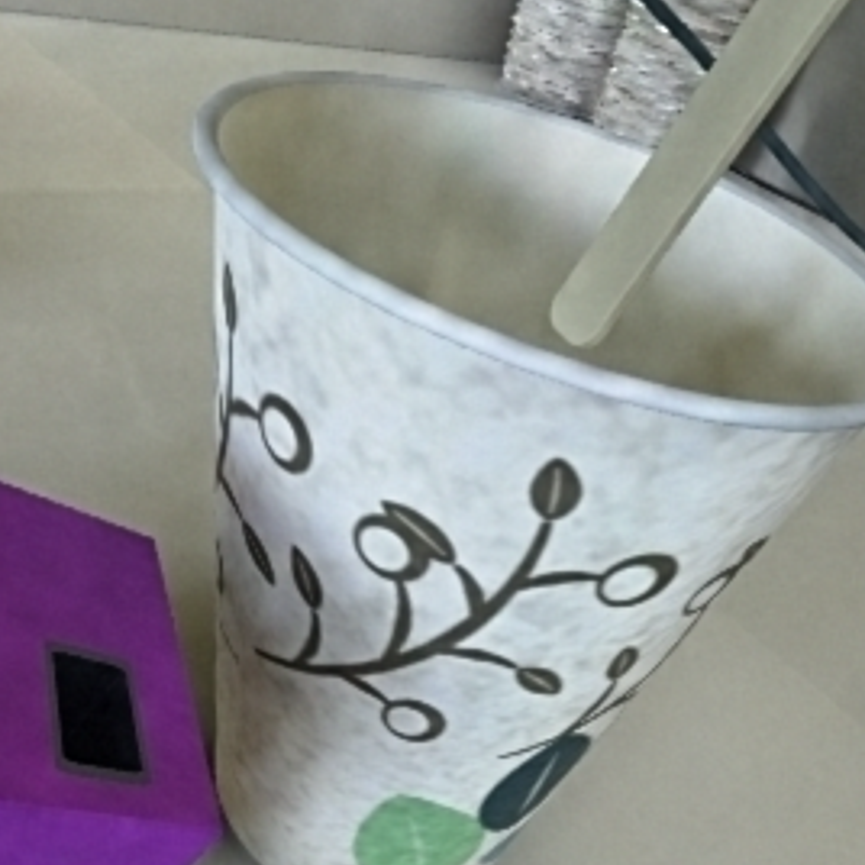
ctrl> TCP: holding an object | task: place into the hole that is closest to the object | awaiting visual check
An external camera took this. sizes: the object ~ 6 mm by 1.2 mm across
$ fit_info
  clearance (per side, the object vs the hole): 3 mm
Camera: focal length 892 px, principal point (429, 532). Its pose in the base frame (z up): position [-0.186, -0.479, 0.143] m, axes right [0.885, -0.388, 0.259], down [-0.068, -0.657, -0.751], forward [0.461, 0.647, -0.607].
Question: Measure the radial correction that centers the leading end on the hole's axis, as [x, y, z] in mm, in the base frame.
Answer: [-8.5, 1.2, 4.7]
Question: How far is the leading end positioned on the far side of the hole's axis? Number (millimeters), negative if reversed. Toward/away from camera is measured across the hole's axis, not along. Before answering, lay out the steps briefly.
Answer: Leading end at (565, 337), hole at (96, 710)
Gap along the axis ≈ 48.9 mm
Pushed straight in, it lands at (194, 738)
Its miss has a component of 41.4 px to the far side
Scale that way ≈ 7.42 px/mm
Offset = 41.4 / 7.42 = 5.6 mm
So: 5.6
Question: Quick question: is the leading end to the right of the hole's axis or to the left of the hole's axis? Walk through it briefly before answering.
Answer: Leading end at (565, 337), hole at (96, 710)
Gap along the axis ≈ 48.9 mm
Pushed straight in, it lands at (194, 738)
Its miss has a component of 91.0 px right
Scale that way ≈ 11.27 px/mm
Offset = 91.0 / 11.27 = 8.1 mm
So: right
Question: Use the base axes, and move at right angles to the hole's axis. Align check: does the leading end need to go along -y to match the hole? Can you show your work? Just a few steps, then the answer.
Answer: Move right ≈ -8.1 mm, along [0.65, -0.66, -0.36]
Move to the far side ≈ -5.6 mm, along [0.58, 0.75, -0.32]
y: -8.1 × -0.66 + -5.6 × 0.75 = 1.1 mm
So: no
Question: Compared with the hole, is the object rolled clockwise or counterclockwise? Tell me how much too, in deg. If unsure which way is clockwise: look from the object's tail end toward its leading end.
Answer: 1° counterclockwise
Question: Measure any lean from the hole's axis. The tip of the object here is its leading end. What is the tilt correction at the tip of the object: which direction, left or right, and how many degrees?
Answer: Left, 8°
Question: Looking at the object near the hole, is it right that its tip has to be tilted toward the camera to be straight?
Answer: Yes
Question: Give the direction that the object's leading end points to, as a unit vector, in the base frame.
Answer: [-0.32, -0.02, -0.95]
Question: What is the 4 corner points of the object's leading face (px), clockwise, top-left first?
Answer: (541, 316), (552, 321), (589, 359), (578, 354)
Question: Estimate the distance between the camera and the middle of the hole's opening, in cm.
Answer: 8.3 cm
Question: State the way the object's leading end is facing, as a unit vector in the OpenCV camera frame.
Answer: [-0.52, 0.75, 0.41]
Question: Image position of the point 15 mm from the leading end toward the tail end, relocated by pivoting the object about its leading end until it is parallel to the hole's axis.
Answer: (714, 175)
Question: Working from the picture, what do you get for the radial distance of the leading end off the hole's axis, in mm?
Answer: 9.8
